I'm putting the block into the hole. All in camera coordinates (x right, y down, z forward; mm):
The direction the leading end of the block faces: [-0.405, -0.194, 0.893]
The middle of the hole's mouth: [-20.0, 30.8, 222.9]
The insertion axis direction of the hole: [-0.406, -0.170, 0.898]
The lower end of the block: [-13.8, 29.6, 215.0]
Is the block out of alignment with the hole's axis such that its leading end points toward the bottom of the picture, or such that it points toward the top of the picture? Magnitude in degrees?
1° up

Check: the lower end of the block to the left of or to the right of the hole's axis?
right

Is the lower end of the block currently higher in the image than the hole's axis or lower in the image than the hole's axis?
higher
